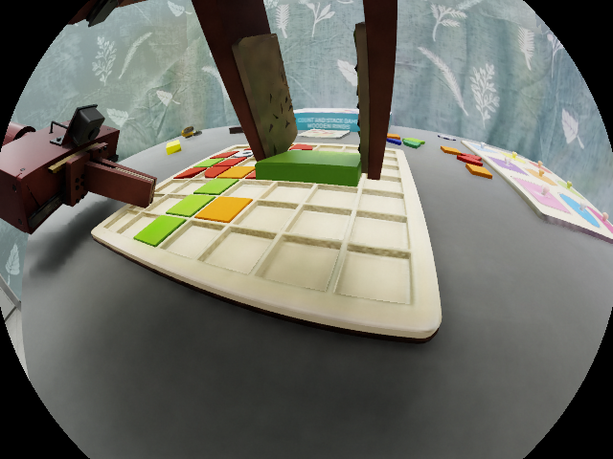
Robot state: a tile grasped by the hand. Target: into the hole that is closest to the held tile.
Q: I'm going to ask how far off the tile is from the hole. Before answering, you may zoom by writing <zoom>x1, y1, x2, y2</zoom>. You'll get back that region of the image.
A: <zoom>180, 120, 400, 340</zoom>
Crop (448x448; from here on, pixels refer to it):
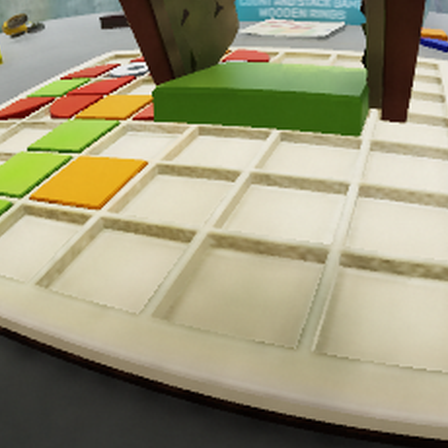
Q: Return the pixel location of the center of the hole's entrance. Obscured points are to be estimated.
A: (245, 282)
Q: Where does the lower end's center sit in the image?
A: (277, 105)
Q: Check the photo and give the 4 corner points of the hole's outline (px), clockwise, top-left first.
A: (208, 231), (329, 251), (295, 351), (149, 316)
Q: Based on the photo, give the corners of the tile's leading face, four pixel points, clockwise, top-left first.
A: (152, 122), (226, 86), (373, 96), (360, 137)
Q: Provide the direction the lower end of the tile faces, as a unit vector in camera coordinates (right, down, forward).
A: [0.01, 0.89, 0.46]
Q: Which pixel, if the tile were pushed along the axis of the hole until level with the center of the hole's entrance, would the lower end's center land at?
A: (282, 283)
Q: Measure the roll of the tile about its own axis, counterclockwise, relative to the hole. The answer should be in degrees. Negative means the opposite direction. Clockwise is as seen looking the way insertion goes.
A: 1.3
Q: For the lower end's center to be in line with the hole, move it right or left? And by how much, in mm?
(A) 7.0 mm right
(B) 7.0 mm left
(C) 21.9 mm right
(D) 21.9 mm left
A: B
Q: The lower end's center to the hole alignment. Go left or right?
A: Left
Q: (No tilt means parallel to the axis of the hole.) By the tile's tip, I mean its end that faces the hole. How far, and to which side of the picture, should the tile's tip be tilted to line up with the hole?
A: 2.7° to the right
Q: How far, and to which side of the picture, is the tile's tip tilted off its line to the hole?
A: 2.7° to the left
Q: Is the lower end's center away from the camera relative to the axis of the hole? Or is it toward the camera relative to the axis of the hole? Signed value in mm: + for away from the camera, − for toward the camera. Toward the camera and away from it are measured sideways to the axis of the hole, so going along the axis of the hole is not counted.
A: -0.8
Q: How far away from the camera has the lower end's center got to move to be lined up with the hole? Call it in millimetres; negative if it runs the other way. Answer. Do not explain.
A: 0.8
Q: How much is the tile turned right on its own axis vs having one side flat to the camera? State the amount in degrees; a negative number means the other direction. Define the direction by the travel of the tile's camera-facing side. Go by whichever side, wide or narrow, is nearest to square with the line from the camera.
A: -14.9
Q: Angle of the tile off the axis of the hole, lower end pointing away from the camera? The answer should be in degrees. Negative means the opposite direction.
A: -7.1
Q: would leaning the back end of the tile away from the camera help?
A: no
